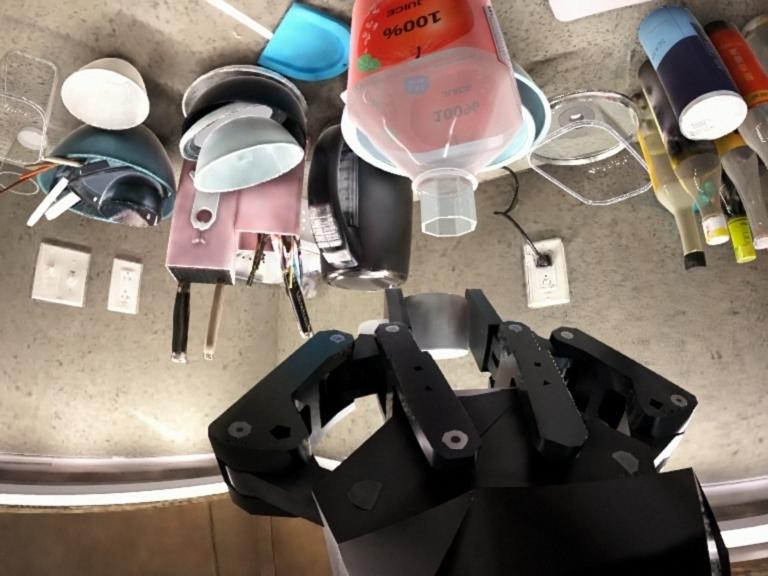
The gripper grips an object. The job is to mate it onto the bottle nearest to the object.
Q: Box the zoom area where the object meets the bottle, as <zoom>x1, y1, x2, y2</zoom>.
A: <zoom>350, 180, 580, 410</zoom>
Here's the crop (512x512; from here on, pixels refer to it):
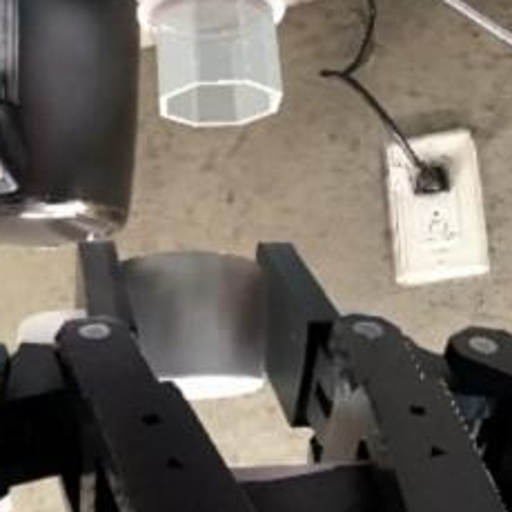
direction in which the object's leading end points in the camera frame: [0.00, -0.95, 0.31]

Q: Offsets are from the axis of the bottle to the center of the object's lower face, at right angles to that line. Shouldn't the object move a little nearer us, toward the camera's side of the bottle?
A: Yes

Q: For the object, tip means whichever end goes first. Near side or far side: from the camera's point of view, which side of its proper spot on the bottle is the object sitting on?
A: Far side

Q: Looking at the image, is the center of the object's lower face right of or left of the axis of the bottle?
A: left
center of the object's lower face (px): (181, 273)
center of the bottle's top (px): (219, 105)
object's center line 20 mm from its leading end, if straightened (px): (183, 372)
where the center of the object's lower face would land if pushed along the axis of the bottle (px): (175, 111)
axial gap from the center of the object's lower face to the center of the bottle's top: 34.8 mm
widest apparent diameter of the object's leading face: 159 px
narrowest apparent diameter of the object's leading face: 43 px

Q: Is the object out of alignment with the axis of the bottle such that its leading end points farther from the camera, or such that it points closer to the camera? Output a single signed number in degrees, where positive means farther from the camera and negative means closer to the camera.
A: 5

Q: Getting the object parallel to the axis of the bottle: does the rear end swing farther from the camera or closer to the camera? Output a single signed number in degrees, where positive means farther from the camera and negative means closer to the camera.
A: 5
